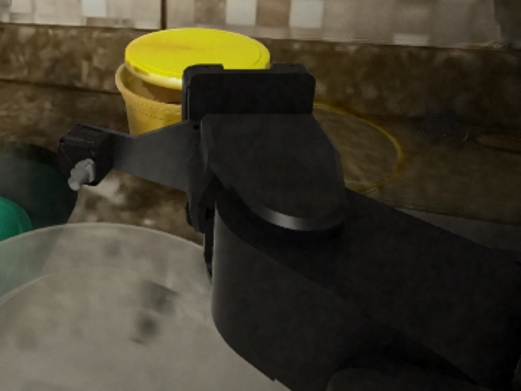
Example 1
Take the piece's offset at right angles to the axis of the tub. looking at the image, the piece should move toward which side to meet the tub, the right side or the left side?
the left side
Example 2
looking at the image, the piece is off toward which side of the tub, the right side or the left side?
the right side
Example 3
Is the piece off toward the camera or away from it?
away
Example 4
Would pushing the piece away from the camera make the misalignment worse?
Yes
